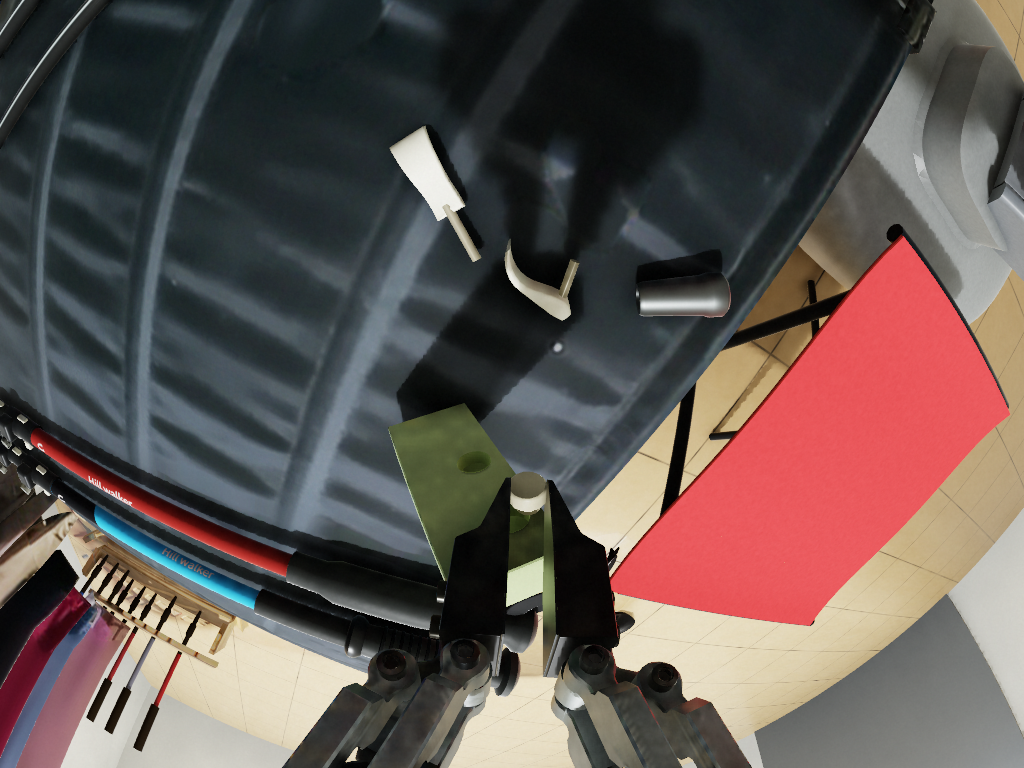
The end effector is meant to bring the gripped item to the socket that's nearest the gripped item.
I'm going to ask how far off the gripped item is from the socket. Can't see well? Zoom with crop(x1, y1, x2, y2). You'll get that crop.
crop(430, 430, 560, 560)
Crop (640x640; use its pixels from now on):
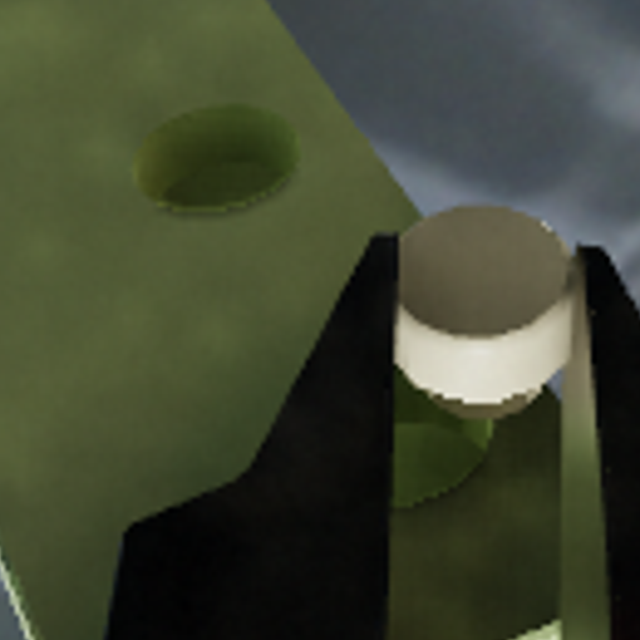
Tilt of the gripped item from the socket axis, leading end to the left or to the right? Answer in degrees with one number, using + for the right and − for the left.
-3
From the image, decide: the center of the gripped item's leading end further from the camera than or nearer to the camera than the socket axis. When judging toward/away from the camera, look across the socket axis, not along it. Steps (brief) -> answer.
Leading end at (483, 370), socket at (389, 432)
Gap along the axis ≈ 5.6 mm
Pushed straight in, it lands at (491, 430)
Its miss has a component of 13.0 px nearer to the camera
Scale that way ≈ 10.81 px/mm
Offset = 13.0 / 10.81 = 1.2 mm
So: Nearer
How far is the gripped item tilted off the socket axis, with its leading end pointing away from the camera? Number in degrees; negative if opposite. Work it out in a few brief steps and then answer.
Leading end at (483, 370)
10 mm back along its center line: (478, 269)
If it were straight, that would be at (468, 253)
The difference has a component of 16.2 px nearer to the camera
At about 10.87 px/mm, that's 16.2 / 10.87 = 1.5 mm
Its back end leans asin(1.5 / 10) = 9° that way, so its leading end points further from the camera
So: 9
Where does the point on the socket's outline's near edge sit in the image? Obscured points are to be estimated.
(399, 507)
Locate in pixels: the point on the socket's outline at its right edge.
(492, 417)
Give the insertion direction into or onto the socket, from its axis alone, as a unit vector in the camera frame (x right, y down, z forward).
[0.11, 0.87, 0.47]
